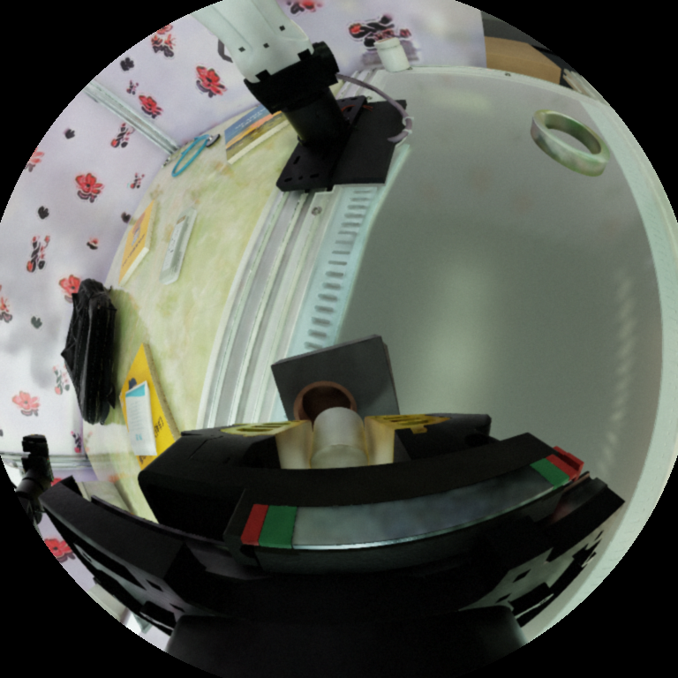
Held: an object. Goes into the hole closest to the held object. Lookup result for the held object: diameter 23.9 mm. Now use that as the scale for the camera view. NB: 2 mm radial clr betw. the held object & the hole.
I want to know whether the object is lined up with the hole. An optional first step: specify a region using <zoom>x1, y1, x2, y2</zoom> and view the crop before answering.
<zoom>280, 350, 430, 500</zoom>
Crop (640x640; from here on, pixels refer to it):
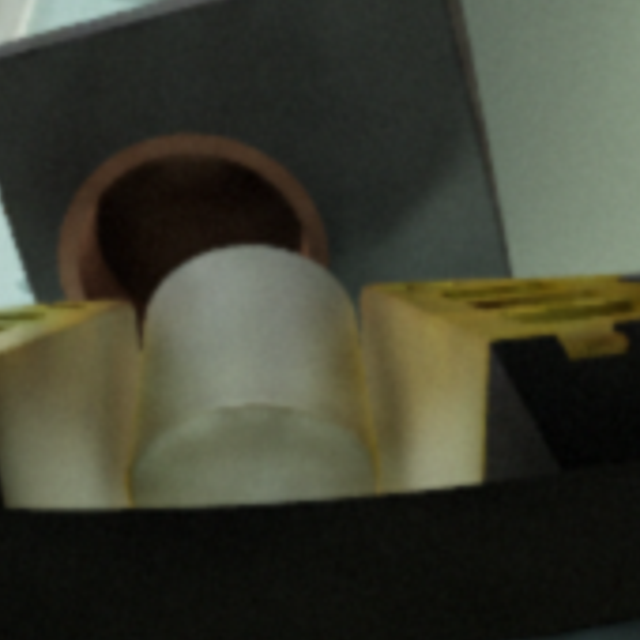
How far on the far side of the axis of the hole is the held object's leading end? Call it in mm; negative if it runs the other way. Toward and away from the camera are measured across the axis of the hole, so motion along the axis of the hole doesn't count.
+5
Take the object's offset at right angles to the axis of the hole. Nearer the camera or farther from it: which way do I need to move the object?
Nearer the camera.
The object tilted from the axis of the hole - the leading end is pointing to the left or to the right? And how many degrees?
Left, 1.9 deg
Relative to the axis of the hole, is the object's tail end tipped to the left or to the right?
Right
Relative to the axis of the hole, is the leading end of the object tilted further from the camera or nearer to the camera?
Nearer
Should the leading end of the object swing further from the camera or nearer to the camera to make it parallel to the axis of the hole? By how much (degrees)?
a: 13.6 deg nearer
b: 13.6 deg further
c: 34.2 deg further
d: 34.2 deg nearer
b
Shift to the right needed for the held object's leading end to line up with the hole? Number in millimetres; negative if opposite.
-7
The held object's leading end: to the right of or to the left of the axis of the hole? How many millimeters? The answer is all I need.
Right, 7 mm
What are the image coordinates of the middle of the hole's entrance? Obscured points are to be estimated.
(192,265)
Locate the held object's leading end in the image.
(250,333)
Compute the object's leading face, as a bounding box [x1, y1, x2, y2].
[144, 245, 355, 410]
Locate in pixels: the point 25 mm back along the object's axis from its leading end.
(253,489)
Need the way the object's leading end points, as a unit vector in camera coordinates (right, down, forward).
[-0.01, -0.29, 0.96]
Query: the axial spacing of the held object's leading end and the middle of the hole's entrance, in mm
9 mm
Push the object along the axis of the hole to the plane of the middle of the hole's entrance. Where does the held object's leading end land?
(250,305)
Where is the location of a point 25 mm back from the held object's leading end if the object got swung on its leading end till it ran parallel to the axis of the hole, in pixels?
(249,440)
